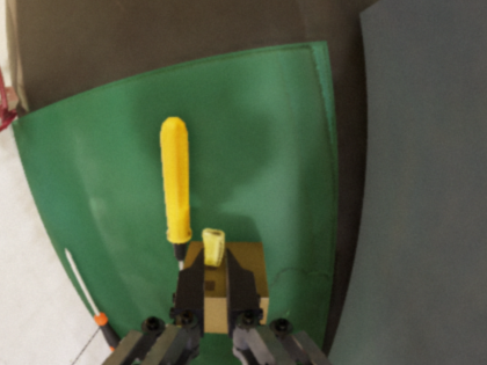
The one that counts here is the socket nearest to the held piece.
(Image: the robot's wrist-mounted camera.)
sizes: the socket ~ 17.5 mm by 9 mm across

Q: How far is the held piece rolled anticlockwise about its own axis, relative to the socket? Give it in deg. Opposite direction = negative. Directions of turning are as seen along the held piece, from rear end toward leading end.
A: -2
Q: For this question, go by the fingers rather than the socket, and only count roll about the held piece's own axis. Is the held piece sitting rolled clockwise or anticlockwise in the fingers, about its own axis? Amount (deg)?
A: 6 degrees clockwise
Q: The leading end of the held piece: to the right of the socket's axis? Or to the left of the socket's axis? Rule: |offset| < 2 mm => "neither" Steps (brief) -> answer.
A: Leading end at [211, 263], socket at [204, 266]
Gap along the axis ≈ 2.5 mm
Pushed straight in, it lands at [211, 266]
Its miss has a component of 7.3 px to the right
Scale that way ≈ 1.49 px/mm
Offset = 7.3 / 1.49 = 4.9 mm
So: right
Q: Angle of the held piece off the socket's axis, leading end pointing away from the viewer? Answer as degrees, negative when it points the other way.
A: 20
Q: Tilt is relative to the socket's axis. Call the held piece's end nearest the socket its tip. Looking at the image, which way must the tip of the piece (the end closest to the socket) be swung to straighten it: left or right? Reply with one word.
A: right
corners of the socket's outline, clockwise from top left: [192, 261], [217, 262], [216, 270], [190, 269]
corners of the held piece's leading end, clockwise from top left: [204, 259], [219, 262], [218, 267], [203, 264]
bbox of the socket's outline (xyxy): [190, 261, 217, 270]
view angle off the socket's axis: 50 degrees
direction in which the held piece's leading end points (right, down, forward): [-0.08, 0.77, 0.63]
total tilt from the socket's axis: 20 degrees
